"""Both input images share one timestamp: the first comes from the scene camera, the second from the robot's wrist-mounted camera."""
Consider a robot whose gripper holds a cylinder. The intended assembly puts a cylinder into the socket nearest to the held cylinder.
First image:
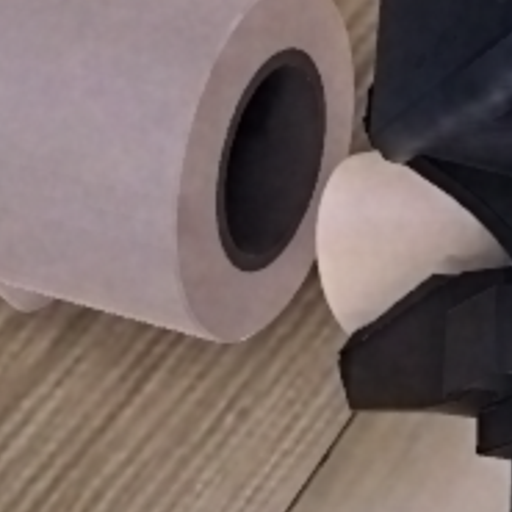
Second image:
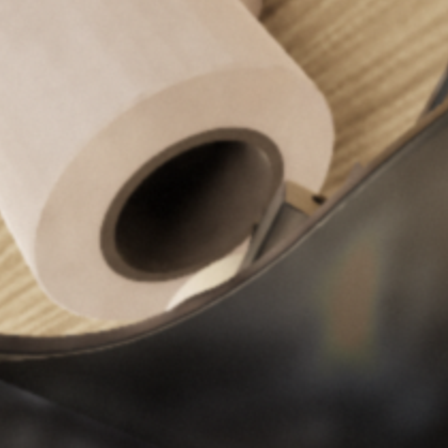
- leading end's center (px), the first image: (369, 249)
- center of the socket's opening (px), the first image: (274, 159)
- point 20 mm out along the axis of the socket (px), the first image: (392, 185)
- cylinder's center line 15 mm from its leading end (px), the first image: (455, 240)
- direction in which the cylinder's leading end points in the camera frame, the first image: [-0.86, 0.17, 0.47]
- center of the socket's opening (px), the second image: (196, 211)
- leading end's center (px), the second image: (235, 325)
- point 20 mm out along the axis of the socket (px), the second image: (257, 297)
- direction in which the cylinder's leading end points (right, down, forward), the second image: [-0.48, -0.54, 0.69]
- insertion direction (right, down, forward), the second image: [-0.53, -0.74, 0.40]
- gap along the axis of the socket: 17.8 mm
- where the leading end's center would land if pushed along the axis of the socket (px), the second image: (186, 252)
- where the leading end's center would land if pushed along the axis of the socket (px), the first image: (265, 224)

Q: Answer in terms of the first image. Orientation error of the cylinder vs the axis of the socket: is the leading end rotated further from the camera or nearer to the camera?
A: further

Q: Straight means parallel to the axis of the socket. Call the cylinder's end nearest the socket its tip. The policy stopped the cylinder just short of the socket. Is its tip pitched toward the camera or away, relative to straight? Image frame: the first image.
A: Its tip is pitched away from the camera.

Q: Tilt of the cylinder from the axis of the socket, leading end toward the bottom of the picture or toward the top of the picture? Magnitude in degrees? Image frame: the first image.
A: down, 16°

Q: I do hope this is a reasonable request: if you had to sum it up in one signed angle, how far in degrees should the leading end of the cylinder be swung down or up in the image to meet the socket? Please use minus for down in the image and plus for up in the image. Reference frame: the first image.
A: +16°
